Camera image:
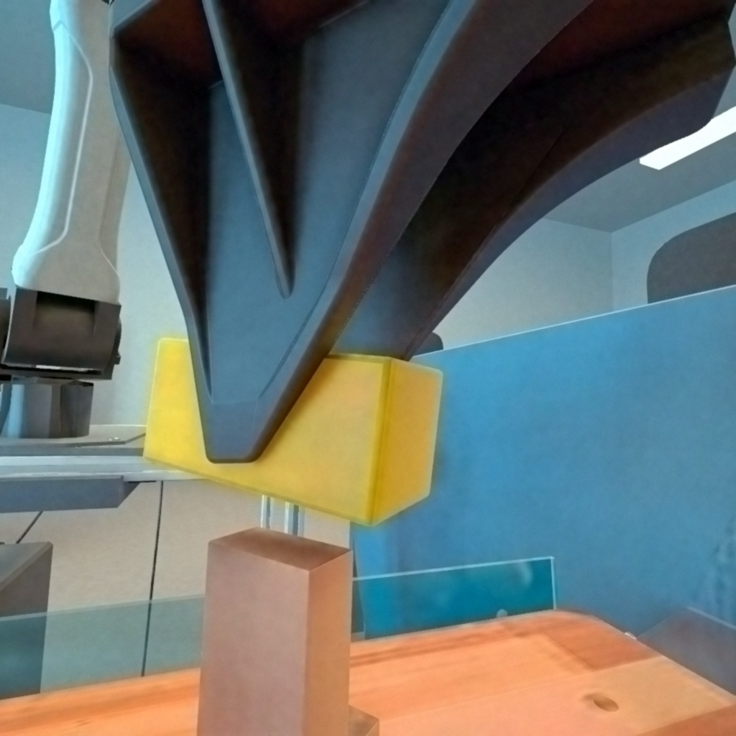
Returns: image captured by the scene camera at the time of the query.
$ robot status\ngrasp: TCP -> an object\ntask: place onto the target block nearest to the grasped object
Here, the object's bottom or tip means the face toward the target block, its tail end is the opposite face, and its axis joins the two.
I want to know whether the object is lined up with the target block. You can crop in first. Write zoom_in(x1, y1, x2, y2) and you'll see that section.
zoom_in(80, 280, 510, 710)
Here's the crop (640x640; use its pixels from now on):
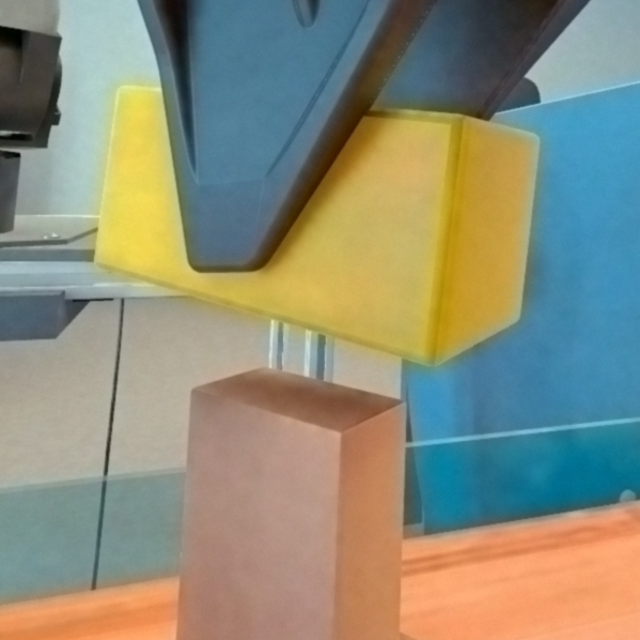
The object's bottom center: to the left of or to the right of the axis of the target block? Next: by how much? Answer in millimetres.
0.1 mm left
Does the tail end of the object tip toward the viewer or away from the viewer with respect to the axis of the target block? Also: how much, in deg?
4° toward
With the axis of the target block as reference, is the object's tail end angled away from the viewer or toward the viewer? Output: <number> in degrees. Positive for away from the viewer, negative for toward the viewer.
-4
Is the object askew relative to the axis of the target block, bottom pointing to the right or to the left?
Left
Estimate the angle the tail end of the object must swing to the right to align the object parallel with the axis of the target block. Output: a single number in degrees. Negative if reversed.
-5
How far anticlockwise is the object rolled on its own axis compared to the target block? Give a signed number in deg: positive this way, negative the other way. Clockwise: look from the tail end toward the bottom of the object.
+4
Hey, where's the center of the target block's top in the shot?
[299, 393]
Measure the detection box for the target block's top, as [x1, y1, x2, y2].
[190, 364, 411, 431]
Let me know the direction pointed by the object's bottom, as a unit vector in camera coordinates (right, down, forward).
[-0.12, 0.99, -0.03]
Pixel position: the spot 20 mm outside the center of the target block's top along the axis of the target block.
[305, 257]
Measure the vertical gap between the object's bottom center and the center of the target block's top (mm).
14.3
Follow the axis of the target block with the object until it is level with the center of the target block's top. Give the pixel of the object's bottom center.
[298, 393]
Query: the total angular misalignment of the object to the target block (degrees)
6
